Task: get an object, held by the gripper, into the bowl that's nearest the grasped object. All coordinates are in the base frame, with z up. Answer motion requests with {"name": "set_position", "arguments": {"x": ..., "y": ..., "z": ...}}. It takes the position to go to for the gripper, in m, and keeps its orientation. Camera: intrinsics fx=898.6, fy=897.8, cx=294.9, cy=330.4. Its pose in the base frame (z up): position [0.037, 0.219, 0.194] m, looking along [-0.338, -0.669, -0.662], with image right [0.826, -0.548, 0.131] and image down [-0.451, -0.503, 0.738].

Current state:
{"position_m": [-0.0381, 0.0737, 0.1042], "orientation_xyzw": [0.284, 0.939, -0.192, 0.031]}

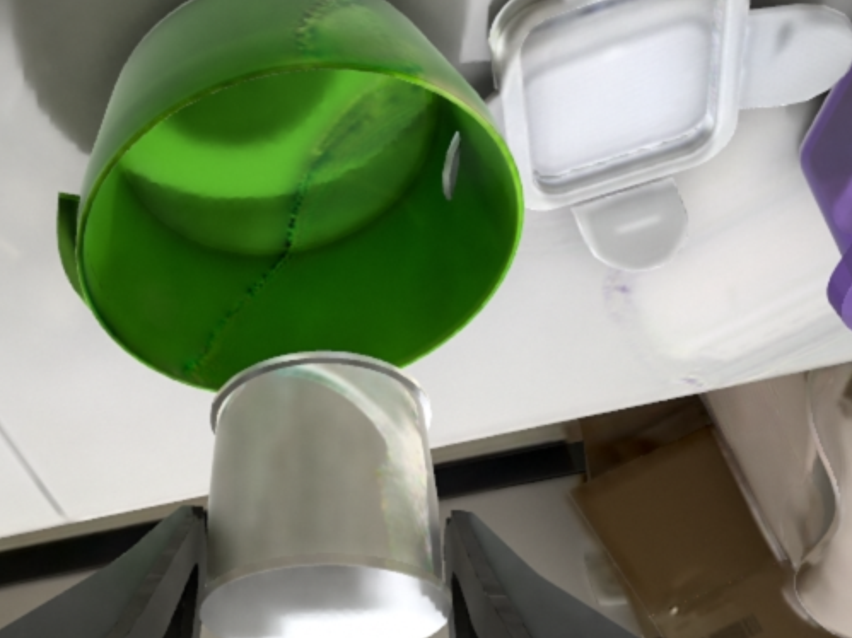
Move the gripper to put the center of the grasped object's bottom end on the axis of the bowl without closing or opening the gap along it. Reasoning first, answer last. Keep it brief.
Now at [-0.0381, 0.0737, 0.1042]
Move by [0.0129, 0.0197, 0.0000]
x: -0.0381 + 0.0129 = -0.0252
y: 0.0737 + 0.0197 = 0.0934
z: 0.1042 + 0.0000 = 0.1042
Final answer: {"name": "set_position", "arguments": {"x": -0.0252, "y": 0.0934, "z": 0.1042}}

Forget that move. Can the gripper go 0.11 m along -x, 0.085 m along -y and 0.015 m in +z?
{"name": "set_position", "arguments": {"x": -0.1481, "y": -0.0113, "z": 0.1192}}
